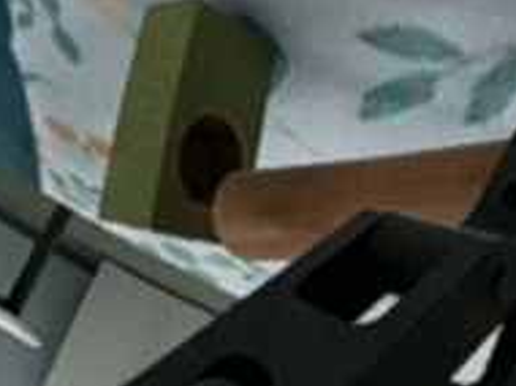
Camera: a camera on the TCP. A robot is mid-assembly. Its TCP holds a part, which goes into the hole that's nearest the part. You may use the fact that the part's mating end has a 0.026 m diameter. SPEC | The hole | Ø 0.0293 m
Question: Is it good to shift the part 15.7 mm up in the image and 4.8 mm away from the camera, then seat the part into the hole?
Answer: No. Swing the part's tail end 6.5° down in the image and 4.6° away from the camera, pivoting on its leading end. Then make that move, and guide it straight in.

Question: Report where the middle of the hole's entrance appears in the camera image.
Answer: (211, 161)

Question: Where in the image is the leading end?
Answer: (241, 215)

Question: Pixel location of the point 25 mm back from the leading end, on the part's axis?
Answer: (305, 211)

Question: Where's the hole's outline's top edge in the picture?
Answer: (215, 115)

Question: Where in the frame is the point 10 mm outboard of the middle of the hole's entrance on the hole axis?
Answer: (234, 162)

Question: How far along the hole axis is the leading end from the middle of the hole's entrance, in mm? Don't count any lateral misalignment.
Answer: 18.5 mm

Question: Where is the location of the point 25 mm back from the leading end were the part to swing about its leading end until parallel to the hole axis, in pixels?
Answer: (309, 222)

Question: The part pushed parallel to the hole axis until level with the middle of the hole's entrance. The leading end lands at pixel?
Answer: (198, 210)
